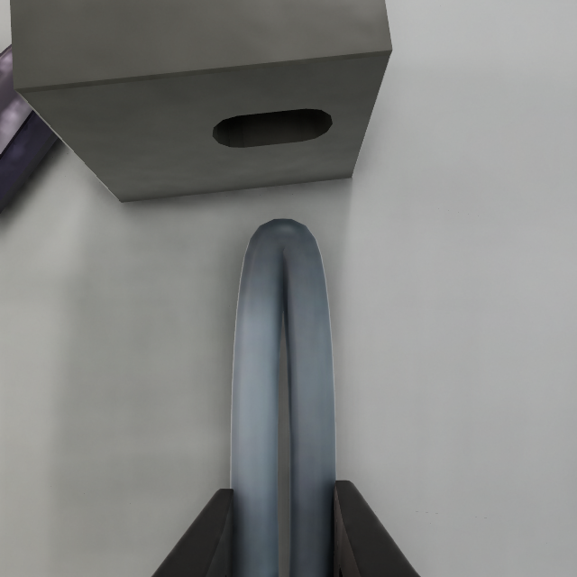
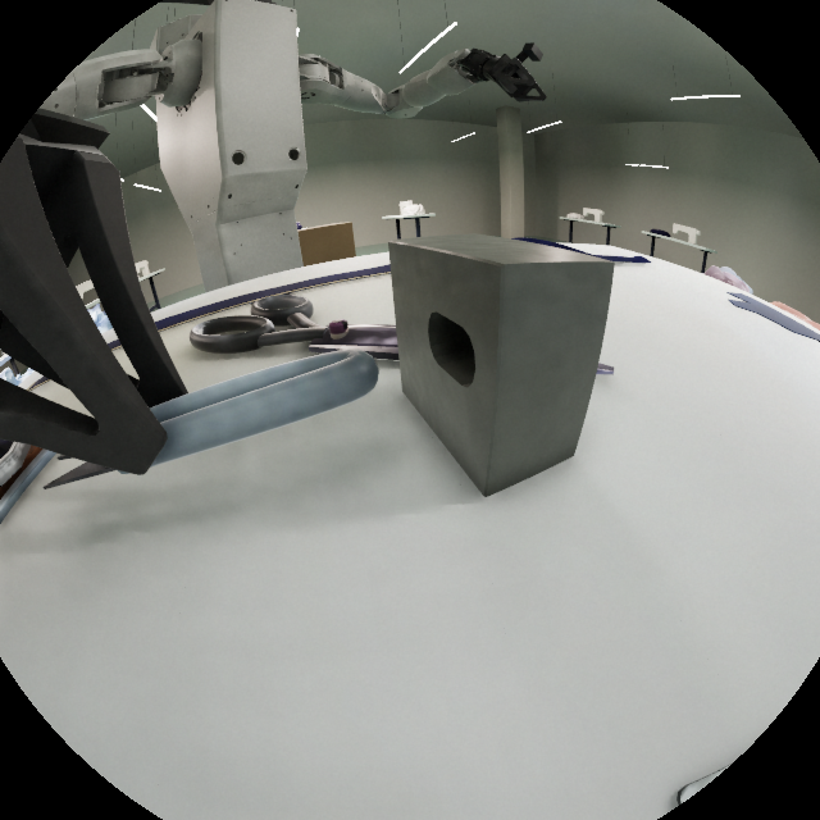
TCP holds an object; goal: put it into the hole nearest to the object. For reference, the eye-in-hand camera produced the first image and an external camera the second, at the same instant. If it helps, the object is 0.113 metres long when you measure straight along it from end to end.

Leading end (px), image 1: [282, 218]
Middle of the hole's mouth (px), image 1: [272, 129]
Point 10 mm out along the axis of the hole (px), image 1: [278, 176]
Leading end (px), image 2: [377, 366]
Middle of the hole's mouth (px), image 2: [449, 347]
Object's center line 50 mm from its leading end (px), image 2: [185, 423]
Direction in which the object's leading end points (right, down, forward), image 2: [0.95, -0.27, 0.15]
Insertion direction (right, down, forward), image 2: [0.92, -0.27, 0.27]
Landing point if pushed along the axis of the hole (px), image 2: [449, 349]
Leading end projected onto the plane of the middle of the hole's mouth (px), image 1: [272, 130]
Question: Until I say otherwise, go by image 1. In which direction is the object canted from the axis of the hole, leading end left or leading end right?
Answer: Right
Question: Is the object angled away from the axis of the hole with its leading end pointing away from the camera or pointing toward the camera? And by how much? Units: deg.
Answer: Toward, 4°
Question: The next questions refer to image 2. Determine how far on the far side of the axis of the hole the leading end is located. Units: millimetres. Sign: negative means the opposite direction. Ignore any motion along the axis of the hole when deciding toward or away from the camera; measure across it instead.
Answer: 0
